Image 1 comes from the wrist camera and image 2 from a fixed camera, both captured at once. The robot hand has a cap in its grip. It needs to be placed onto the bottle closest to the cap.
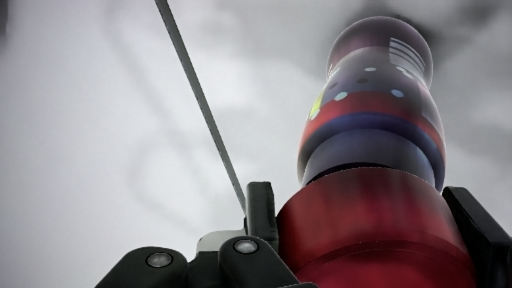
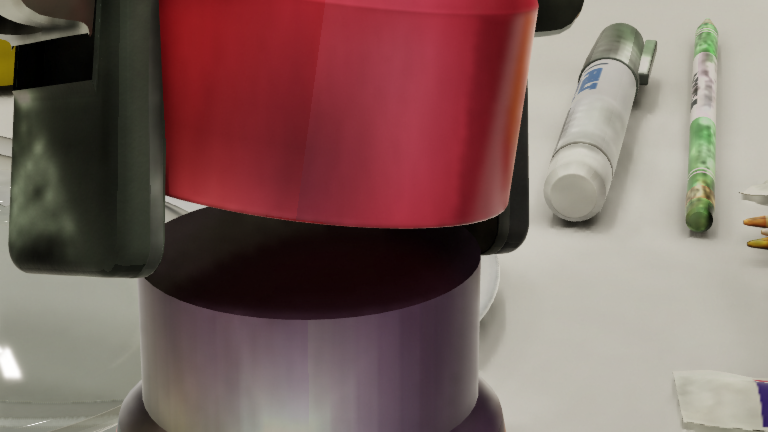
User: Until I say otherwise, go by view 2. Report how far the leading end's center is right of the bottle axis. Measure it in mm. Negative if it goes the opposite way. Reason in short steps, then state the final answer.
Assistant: Leading end at (299, 176), bottle at (308, 252)
Gap along the axis ≈ 9.8 mm
Pushed straight on, it lands at (300, 252)
Its miss has a component of 7.6 px left
Scale that way ≈ 8.26 px/mm
Offset = 7.6 / 8.26 = 0.9 mm
Answer: -0.9
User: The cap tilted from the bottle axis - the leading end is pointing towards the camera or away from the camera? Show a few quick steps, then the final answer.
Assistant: If it were straight, the cap would be seen about 70° from end-on
It's seen about 79° from end-on
Its tail end leans 79 - 70 = 9° away from the camera, so its leading end points towards the camera
Answer: Towards
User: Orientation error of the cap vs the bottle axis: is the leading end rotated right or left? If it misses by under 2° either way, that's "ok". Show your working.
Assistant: Leading end at (299, 176)
20 mm back along its center line: (320, 11)
If it were straight, that would be at (297, 14)
The difference has a component of 23.9 px right
At about 8.53 px/mm, that's 23.9 / 8.53 = 2.8 mm
Its tail end leans asin(2.8 / 20) = 8° that way, so its leading end points left
Answer: Left
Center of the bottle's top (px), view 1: (364, 218)
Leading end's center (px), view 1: (359, 239)
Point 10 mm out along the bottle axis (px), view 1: (362, 241)
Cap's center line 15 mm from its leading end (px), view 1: (367, 277)
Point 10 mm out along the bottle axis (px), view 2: (307, 174)
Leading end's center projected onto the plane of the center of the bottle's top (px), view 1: (362, 216)
